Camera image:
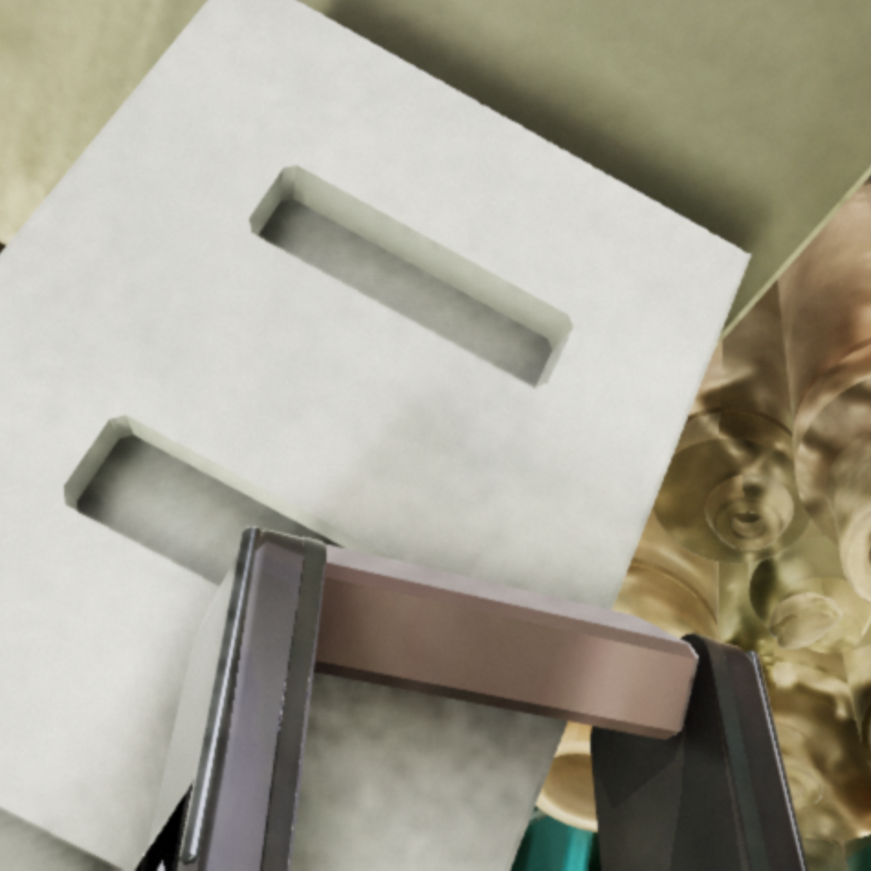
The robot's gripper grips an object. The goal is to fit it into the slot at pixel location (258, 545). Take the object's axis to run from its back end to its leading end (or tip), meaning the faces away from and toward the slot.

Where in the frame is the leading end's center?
[467, 621]
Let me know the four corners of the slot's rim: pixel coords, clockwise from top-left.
[115, 409], [450, 588], [405, 684], [53, 499]
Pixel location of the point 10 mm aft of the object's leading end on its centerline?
[499, 648]
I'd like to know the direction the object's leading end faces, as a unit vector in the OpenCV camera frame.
[-0.30, 0.04, 0.95]
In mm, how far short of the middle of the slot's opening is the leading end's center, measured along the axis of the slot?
Can't tell exactly from nearly end-on: about 0 to 10 mm. A side view would settle it.
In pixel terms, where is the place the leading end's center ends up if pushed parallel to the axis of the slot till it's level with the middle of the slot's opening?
[456, 624]
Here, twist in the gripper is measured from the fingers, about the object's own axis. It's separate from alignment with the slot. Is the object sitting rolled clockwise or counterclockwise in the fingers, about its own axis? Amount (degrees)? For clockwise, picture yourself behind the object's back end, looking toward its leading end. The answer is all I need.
counterclockwise, 2°
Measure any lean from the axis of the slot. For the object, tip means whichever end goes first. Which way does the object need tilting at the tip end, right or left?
Right
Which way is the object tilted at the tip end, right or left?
Left
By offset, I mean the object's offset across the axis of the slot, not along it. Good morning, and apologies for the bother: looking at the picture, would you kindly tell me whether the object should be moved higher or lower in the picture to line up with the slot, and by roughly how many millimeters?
Higher, by 7.6 mm
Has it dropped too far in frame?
Yes
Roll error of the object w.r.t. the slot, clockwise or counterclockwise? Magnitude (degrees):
counterclockwise, 15°
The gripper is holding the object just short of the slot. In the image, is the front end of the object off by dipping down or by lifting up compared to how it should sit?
up
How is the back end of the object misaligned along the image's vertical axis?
Tilted down
